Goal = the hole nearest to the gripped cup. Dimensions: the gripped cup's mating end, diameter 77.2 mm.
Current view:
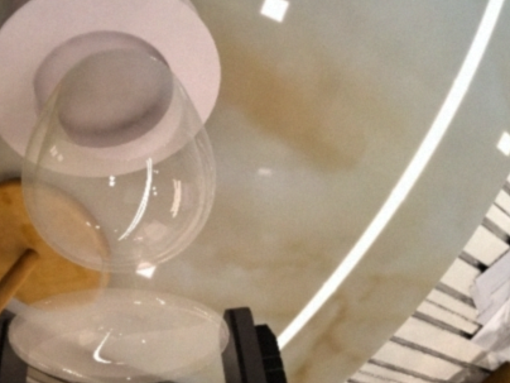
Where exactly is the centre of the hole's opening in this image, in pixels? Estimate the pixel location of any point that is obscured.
[102, 95]
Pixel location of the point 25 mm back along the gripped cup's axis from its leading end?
[119, 133]
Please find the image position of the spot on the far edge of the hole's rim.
[111, 146]
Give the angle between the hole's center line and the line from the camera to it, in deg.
35
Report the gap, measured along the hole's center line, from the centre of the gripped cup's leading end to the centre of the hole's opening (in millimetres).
9.2
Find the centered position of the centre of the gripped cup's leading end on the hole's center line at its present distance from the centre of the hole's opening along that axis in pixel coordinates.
[104, 104]
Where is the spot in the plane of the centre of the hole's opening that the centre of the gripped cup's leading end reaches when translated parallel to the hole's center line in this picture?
[118, 99]
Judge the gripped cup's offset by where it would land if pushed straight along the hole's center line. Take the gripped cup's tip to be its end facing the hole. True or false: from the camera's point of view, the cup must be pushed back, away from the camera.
False
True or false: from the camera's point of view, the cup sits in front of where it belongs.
False
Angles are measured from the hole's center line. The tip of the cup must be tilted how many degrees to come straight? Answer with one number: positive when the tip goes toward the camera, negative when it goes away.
+8°
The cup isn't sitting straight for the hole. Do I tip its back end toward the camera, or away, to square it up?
Away
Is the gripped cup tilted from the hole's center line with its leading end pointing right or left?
Right
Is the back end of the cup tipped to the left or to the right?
left
